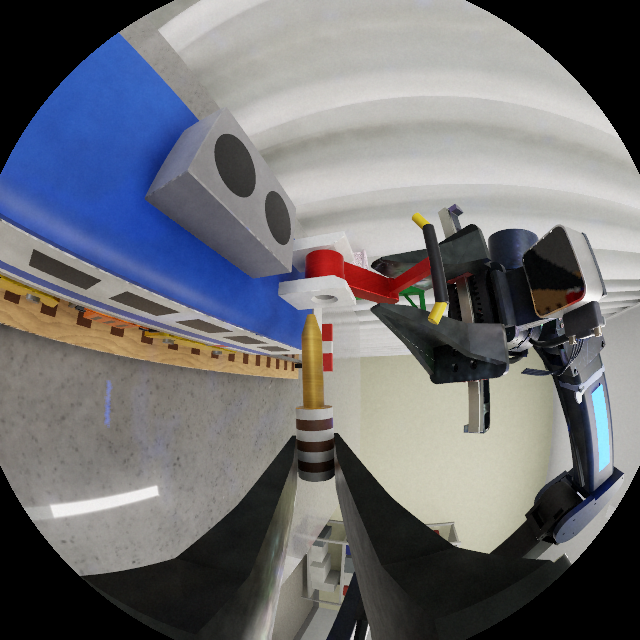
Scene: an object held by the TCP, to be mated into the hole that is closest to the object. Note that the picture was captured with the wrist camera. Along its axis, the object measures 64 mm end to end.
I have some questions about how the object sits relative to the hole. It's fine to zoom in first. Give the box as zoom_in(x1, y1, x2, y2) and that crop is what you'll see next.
zoom_in(220, 270, 360, 410)
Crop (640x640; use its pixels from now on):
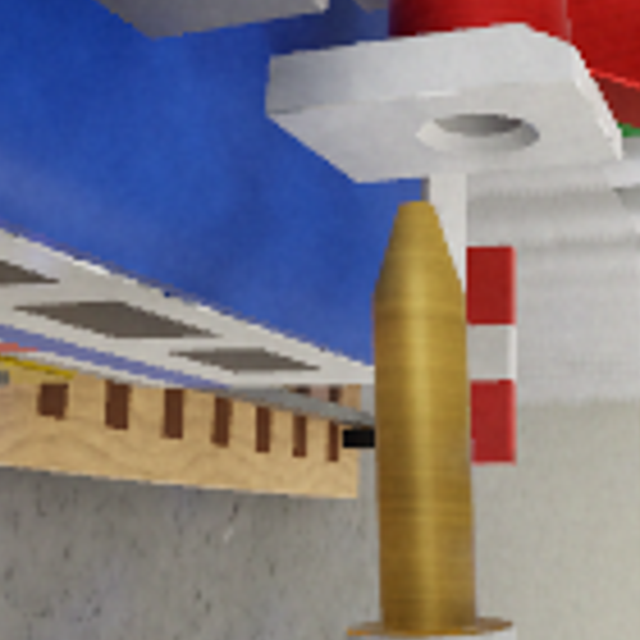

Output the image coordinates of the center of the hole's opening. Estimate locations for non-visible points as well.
[479, 133]

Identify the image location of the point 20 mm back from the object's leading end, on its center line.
[423, 439]

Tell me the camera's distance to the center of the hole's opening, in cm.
10.5 cm

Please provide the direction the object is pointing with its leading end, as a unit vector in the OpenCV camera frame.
[-0.04, -0.97, 0.25]

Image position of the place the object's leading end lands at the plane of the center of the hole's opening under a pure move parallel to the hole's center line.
[420, 103]

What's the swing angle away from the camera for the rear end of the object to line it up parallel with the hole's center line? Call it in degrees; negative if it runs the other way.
0

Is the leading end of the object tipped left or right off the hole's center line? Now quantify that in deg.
4° left

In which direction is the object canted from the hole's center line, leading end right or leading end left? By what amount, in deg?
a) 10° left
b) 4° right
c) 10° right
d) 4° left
d

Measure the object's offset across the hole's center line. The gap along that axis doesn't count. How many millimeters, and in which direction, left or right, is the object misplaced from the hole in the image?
5.5 mm, left

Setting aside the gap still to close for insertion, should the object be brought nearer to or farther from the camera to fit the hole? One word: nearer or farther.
farther

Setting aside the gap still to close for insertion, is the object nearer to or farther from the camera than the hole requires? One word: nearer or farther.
nearer
